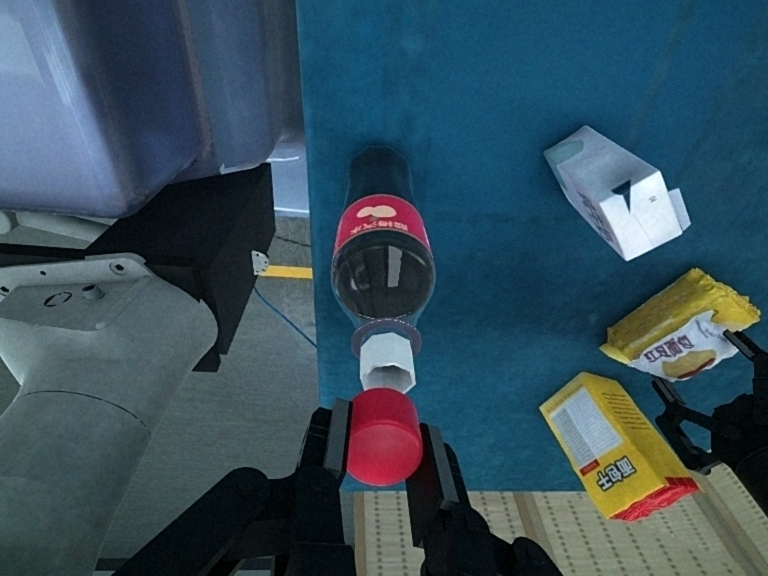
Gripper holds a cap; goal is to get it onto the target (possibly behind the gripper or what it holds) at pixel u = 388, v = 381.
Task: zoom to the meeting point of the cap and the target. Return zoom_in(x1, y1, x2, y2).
zoom_in(250, 330, 440, 520)
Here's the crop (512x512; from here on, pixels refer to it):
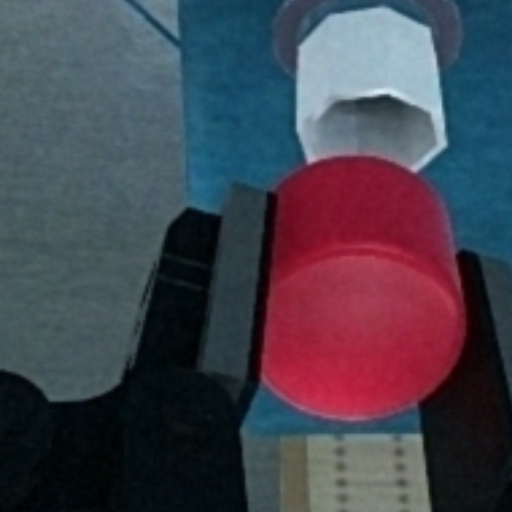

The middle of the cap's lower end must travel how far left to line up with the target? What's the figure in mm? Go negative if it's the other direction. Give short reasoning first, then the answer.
Leading end at (352, 240), target at (372, 137)
Gap along the axis ≈ 15.7 mm
Pushed straight on, it lands at (350, 155)
Its miss has a component of 22.9 px left
Scale that way ≈ 6.11 px/mm
Offset = 22.9 / 6.11 = 3.7 mm
Final answer: -3.7

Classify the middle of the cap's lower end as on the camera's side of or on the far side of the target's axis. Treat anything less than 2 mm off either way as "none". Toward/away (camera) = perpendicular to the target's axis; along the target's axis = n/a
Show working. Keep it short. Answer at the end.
Leading end at (352, 240), target at (372, 137)
Gap along the axis ≈ 15.7 mm
Pushed straight on, it lands at (350, 155)
Its miss has a component of 17.0 px away from the camera
Scale that way ≈ 3.81 px/mm
Offset = 17.0 / 3.81 = 4.5 mm
Final answer: Far side

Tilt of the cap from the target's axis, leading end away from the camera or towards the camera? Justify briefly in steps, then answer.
If it were straight, the cap would be seen about 58° from end-on
It's seen about 37° from end-on
Its tail end leans 58 - 37 = 21° towards the camera, so its leading end points away from the camera
Final answer: Away
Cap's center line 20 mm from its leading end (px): (355, 336)
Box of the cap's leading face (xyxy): [253, 154, 450, 320]
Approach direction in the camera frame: [-0.03, -0.62, 0.78]
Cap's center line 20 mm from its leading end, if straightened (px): (355, 370)
